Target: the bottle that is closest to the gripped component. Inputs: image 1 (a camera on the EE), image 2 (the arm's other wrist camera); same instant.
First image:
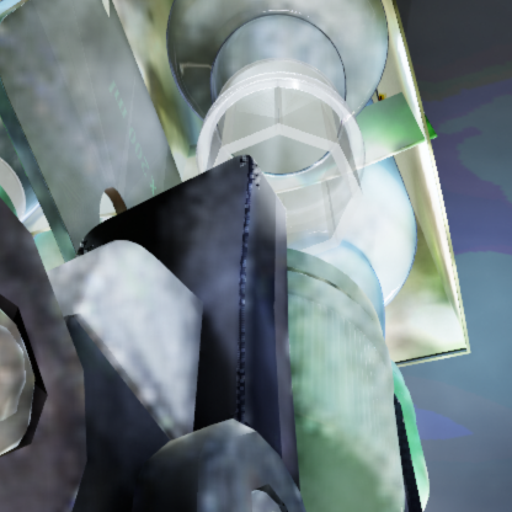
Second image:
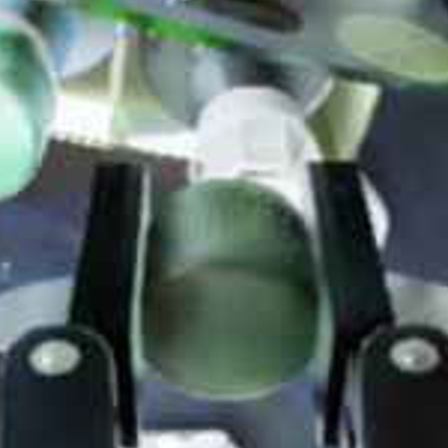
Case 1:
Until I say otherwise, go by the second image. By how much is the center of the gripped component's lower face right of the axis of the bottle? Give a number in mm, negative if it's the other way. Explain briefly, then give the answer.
Leading end at (227, 249), bottle at (259, 212)
Gap along the axis ≈ 17.0 mm
Pushed straight on, it lands at (224, 185)
Its miss has a component of 33.1 px left
Scale that way ≈ 6.07 px/mm
Offset = 33.1 / 6.07 = 5.5 mm
Final answer: -5.5
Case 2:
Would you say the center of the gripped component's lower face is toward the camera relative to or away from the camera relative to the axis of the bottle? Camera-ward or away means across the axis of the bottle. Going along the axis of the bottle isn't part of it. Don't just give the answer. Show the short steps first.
The second image: leading end at (227, 249), bottle at (259, 212)
The first image: leading end at (266, 338), bottle at (281, 197)
Let g be the gap along the axis, d the offset away from the second image's camera, and s the offset to the right in the second image
s ≈ -5.5 mm
In the second image it looks 5.1 mm out along the axis: 0.59 g + 0.81 d + 0.02 s = 5.1
In the first image it looks 15.2 mm out along the axis: 0.5 g - 0.45 d - 0.74 s = 15.2
Solving: g = 16.9 mm, d = -5.9 mm
Final answer: toward
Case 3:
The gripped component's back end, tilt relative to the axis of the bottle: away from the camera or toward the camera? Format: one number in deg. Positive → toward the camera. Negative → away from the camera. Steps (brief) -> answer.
If it were straight, the gripped component would be seen about 38° from end-on
It's seen about 34° from end-on
Its back end leans 38 - 34 = 4° toward the camera, so its leading end points away from the camera
Final answer: +4
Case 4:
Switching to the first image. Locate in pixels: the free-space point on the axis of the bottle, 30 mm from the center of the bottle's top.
(287, 369)
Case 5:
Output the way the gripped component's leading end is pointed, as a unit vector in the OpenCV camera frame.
[0.11, -0.39, 0.91]
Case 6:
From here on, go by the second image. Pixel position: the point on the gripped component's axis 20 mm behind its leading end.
(229, 335)
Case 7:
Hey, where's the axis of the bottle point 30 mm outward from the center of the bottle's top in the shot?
(271, 335)
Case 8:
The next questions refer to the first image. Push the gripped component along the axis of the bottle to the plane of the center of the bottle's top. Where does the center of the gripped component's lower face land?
(266, 249)
